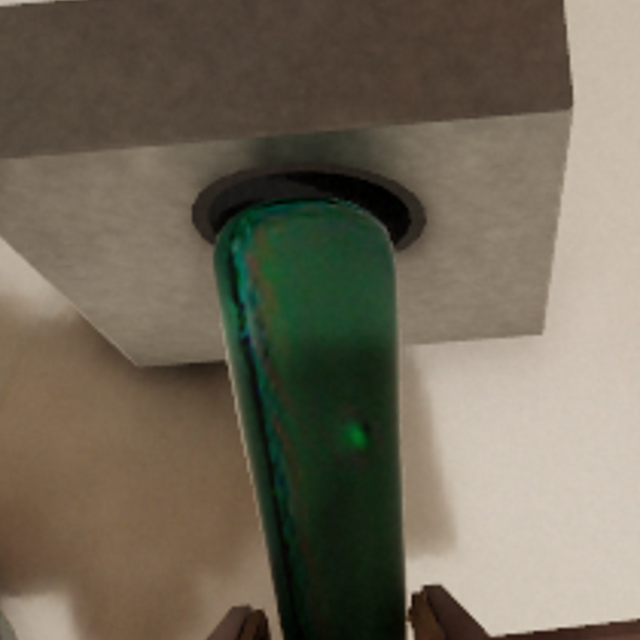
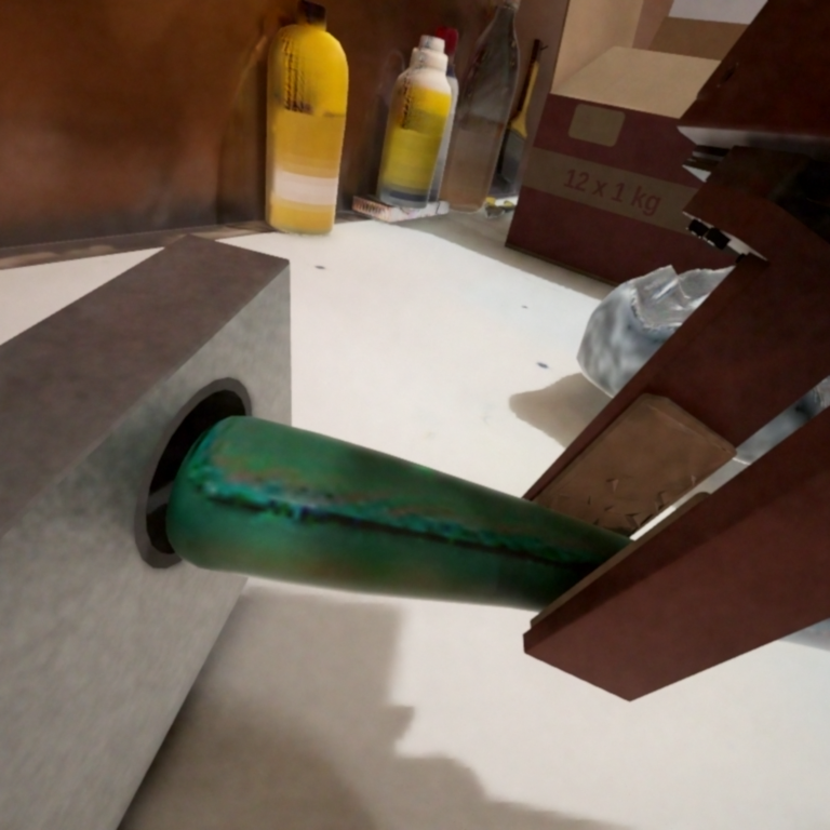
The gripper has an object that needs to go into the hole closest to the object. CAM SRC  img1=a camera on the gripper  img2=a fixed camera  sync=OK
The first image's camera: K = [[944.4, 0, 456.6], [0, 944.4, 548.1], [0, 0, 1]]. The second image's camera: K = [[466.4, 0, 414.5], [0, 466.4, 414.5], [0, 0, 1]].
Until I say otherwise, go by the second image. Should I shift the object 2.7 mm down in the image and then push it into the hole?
Not yet. That move goes the wrong way. Tilt the object's rear end 2.7 degrees down in the image and 2.2 degrees closer to the camera, pivoting on its leading end. Shift the object 2.7 mm up in the image. Then guide it straight in.
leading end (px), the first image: (302, 230)
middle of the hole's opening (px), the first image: (311, 221)
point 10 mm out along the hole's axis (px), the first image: (313, 274)
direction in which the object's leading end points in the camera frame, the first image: [-0.13, -0.98, 0.16]
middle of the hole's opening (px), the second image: (204, 467)
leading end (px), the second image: (202, 481)
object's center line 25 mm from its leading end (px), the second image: (324, 509)
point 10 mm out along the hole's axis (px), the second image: (252, 480)
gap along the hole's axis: 0.4 mm
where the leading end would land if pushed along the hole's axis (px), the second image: (200, 481)
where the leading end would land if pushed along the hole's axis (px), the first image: (301, 228)
